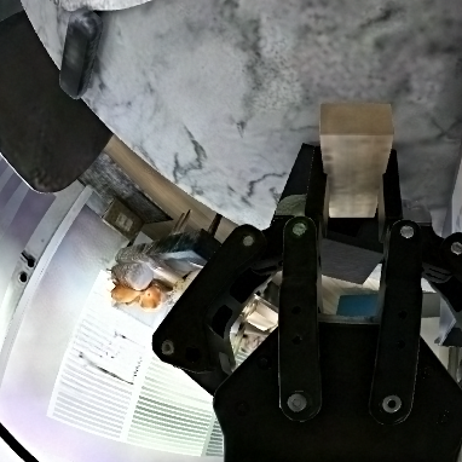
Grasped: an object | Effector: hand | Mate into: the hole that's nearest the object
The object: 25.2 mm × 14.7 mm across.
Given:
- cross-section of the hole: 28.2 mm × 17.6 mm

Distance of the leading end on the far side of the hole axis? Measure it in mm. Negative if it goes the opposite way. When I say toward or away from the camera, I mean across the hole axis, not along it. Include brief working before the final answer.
Leading end at x=351, y=205, hole at x=342, y=222
Gap along the axis ≈ 27.7 mm
Pushed straight in, it lands at x=341, y=230
Its miss has a component of 7.9 px nearer to the camera
Scale that way ≈ 1.28 px/mm
Offset = 7.9 / 1.28 = 6.2 mm
Final answer: -6.2
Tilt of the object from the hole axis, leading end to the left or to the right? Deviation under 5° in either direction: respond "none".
Right
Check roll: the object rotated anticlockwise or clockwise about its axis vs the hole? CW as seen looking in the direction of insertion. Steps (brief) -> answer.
Across its leading end, its midline runs from x=329, y=205 to x=373, y=205
Matched to the hole, that would run from x=330, y=201 to x=373, y=209
So it's rolled about 11° anticlockwise
Final answer: Anticlockwise
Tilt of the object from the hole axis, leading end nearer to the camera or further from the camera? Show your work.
Leading end at x=351, y=205
50 mm back along its center line: x=354, y=157
If it were straight, that would be at x=377, y=140
The difference has a component of 20.0 px nearer to the camera
At about 1.5 px/mm, that's 20.0 / 1.5 = 13.3 mm
Its rear end leans asin(13.3 / 50) = 15° that way, so its leading end points further from the camera
Final answer: Further
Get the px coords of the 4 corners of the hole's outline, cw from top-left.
x=324, y=206, x=365, y=217, x=361, y=238, x=318, y=227
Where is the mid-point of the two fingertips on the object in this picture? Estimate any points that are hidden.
x=354, y=160
